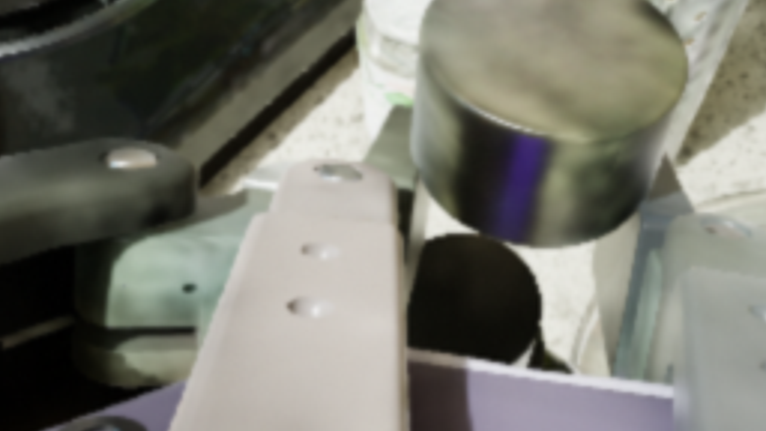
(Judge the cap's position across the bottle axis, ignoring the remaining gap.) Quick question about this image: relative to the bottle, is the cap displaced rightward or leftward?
It's displaced rightward.
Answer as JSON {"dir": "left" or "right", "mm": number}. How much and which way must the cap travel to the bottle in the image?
{"dir": "left", "mm": 5.4}
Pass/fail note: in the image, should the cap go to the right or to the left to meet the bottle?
To the left
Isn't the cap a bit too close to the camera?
No
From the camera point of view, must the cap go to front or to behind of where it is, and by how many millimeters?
To front, 4.4 mm
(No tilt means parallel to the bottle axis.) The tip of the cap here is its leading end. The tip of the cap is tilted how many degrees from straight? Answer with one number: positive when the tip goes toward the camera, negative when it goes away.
+12°
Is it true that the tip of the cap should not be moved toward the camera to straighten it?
Yes
